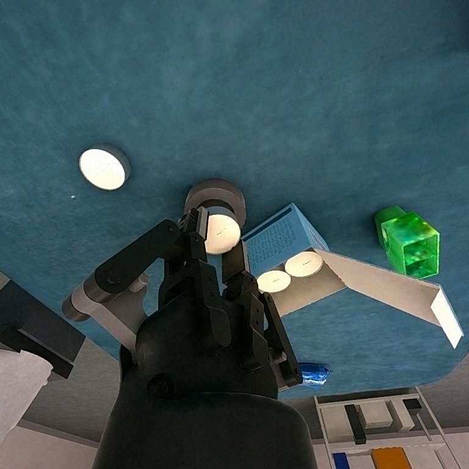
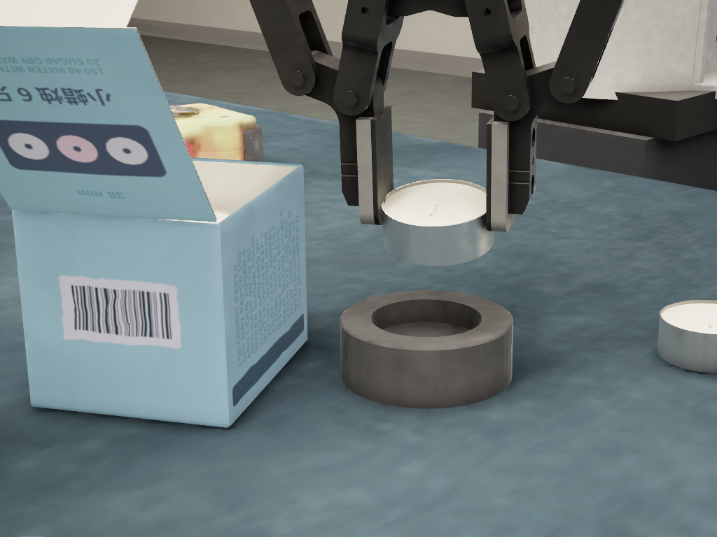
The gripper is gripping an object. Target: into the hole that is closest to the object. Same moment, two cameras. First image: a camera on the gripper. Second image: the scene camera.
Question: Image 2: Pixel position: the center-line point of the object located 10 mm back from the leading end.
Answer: (437, 215)

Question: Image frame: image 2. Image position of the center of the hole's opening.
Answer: (426, 317)

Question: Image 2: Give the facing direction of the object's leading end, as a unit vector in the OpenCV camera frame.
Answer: [0.06, 0.88, 0.46]

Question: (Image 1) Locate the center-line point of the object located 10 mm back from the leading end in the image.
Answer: (216, 232)

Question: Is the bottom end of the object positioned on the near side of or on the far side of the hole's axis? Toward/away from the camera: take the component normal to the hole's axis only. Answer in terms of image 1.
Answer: near side

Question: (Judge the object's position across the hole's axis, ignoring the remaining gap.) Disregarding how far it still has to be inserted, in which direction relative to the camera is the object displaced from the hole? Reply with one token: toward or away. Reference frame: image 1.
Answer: toward

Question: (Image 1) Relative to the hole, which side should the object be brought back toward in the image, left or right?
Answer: Left

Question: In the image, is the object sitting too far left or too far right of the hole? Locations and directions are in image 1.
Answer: Right

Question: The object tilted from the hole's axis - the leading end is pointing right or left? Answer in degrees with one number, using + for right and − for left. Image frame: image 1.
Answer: -7

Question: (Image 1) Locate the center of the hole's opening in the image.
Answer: (214, 216)

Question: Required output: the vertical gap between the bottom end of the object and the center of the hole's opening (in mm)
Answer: 31.7

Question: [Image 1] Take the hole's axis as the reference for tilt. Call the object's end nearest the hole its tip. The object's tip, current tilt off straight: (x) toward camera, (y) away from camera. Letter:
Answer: y

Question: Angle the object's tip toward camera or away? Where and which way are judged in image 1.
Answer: toward

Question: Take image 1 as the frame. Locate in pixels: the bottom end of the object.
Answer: (215, 226)

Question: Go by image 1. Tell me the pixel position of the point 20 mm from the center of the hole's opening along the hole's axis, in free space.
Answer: (213, 228)

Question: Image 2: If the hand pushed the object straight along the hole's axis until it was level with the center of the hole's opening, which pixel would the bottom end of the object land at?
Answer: (438, 327)

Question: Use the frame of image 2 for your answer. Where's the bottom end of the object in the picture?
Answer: (439, 241)

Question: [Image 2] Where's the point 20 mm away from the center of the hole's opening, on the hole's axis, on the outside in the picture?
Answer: (426, 264)

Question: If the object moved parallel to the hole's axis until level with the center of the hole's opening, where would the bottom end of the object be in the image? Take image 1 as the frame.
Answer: (217, 206)

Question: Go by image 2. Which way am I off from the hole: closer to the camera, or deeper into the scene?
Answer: Closer to the camera.

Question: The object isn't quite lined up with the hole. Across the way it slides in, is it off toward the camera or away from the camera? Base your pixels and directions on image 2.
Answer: toward
